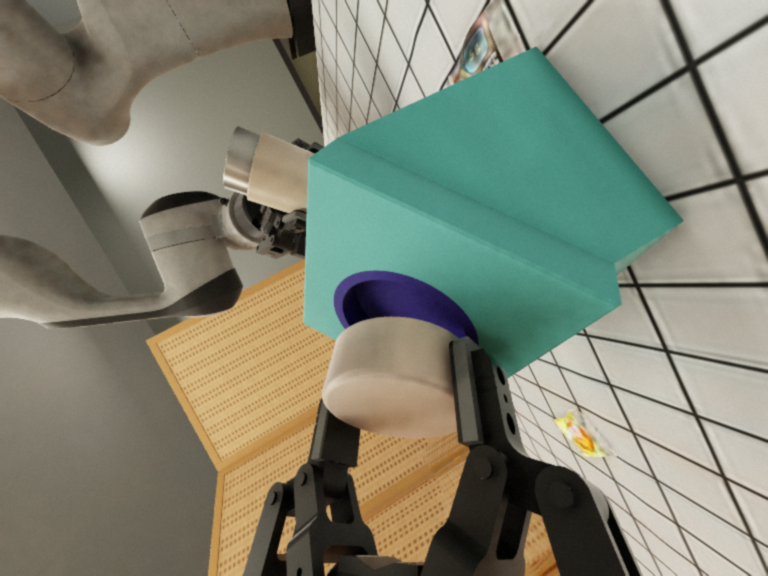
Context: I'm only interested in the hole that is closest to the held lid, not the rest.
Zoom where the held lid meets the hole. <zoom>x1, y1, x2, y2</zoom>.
<zoom>260, 230, 490, 460</zoom>
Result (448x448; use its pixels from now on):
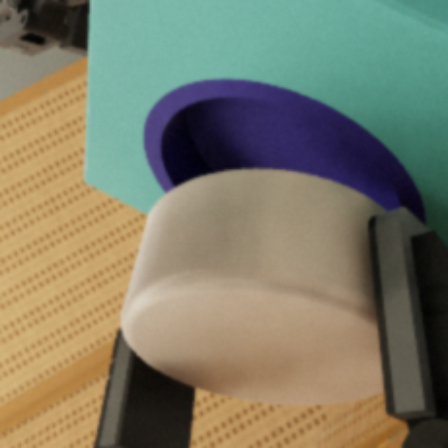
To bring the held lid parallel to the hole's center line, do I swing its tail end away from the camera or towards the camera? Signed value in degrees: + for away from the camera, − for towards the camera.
4
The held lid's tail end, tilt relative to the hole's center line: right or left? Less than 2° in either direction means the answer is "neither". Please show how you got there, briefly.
Leading end at (273, 249)
20 mm back along its center line: (266, 328)
If it were straight, that would be at (242, 322)
The difference has a component of 23.9 px right
At about 4.54 px/mm, that's 23.9 / 4.54 = 5.3 mm
Its tail end leans asin(5.3 / 20) = 15° that way, so its leading end points left
So: right
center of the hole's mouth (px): (273, 193)
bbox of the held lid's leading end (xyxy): [147, 167, 407, 309]
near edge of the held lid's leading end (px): (307, 172)
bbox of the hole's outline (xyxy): [161, 97, 402, 268]
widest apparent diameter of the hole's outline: 258 px
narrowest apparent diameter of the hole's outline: 145 px
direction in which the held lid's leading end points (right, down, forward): [0.12, -0.71, 0.69]
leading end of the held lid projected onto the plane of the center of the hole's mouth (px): (294, 201)
